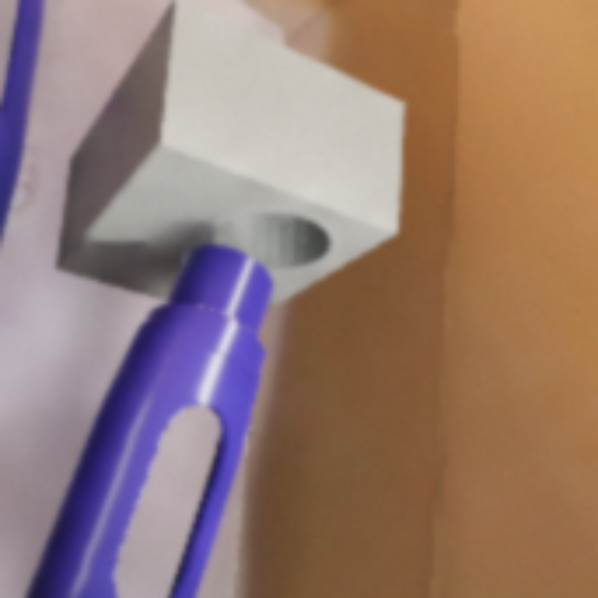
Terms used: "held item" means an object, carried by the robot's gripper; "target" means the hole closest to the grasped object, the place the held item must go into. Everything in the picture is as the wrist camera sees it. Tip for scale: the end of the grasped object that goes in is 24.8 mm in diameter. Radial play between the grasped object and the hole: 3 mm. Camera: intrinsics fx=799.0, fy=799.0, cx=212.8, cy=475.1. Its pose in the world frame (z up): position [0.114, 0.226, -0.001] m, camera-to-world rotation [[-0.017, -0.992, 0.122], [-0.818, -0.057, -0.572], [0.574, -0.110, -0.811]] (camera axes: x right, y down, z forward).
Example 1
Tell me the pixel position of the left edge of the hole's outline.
x=214, y=238
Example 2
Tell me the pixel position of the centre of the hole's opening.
x=272, y=242
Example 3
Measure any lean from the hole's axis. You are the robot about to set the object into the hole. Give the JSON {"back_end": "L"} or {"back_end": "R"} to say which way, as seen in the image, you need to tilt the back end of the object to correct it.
{"back_end": "R"}
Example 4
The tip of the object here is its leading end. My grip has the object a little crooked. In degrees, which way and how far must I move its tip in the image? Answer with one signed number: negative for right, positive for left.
13.7°
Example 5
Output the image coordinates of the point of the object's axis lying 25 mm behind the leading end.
x=198, y=355
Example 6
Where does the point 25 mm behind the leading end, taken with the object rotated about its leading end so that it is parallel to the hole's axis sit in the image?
x=221, y=362
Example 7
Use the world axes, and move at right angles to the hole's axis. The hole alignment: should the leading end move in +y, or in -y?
-y
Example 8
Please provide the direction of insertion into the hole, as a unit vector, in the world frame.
[0.99, -0.12, 0.00]
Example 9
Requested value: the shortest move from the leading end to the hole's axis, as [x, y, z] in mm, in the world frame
[-1.3, -10.6, 3.4]
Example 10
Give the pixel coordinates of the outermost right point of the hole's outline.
x=330, y=246
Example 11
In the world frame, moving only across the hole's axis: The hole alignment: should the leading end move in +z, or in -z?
+z
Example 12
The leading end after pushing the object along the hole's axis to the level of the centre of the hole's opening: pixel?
x=233, y=233
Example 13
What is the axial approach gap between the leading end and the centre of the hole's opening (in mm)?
11
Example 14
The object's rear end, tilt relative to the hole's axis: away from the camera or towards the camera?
towards
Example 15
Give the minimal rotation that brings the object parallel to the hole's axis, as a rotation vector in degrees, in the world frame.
[1, 5, 13]
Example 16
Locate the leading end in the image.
x=229, y=271
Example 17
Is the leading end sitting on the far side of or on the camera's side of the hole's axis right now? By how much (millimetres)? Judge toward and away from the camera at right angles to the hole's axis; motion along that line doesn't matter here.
3 mm to the camera's side
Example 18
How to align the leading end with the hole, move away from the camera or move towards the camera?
away
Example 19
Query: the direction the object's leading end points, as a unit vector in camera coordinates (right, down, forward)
[0.32, -0.92, 0.25]
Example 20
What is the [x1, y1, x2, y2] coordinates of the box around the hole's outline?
[214, 212, 331, 268]
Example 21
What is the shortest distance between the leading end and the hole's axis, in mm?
11
